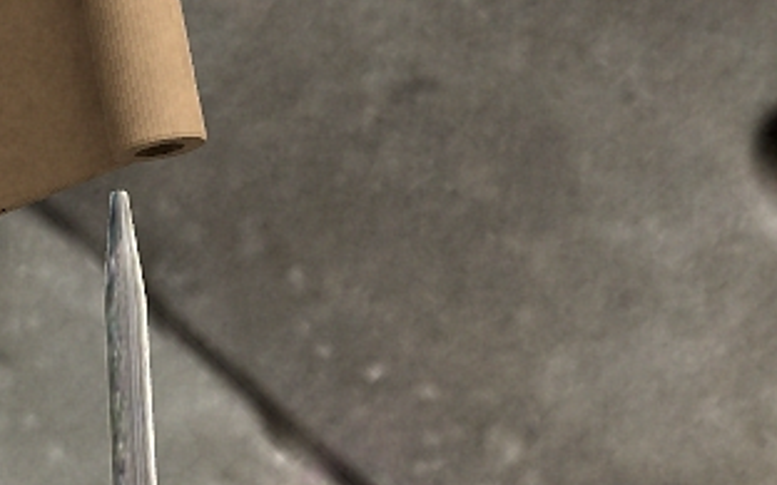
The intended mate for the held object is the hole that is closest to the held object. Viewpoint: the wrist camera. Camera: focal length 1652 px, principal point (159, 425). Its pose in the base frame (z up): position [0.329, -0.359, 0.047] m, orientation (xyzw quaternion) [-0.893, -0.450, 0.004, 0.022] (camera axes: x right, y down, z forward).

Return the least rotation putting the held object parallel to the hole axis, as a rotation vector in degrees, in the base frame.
[6, 13, 8]
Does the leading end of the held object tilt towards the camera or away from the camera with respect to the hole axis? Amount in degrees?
14.5 degrees away
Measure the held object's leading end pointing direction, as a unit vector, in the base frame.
[-0.81, 0.53, -0.24]
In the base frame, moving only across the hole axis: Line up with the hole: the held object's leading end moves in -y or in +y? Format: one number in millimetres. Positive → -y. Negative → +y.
-5.4
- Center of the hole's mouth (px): (159, 150)
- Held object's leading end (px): (119, 193)
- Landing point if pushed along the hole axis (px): (112, 159)
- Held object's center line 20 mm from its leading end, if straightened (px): (149, 351)
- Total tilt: 16.1 degrees
